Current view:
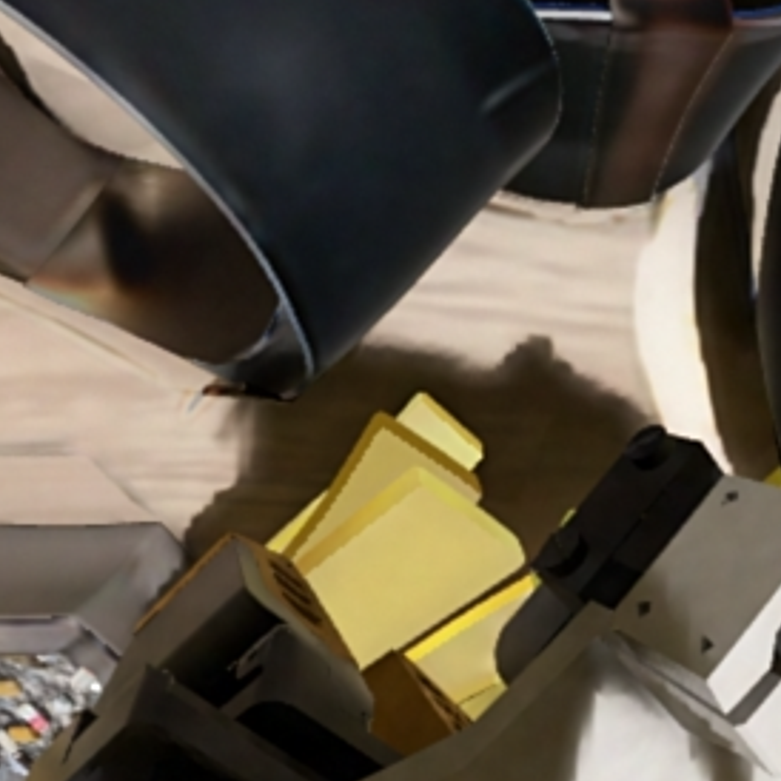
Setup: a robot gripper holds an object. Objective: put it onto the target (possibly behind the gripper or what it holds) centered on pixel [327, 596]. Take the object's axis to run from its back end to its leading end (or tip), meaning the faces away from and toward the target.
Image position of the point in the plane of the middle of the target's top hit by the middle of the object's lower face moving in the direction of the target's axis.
(330, 588)
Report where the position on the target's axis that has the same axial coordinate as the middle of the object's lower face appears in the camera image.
(324, 615)
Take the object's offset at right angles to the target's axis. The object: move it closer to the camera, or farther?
Farther
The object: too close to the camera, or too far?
Too close
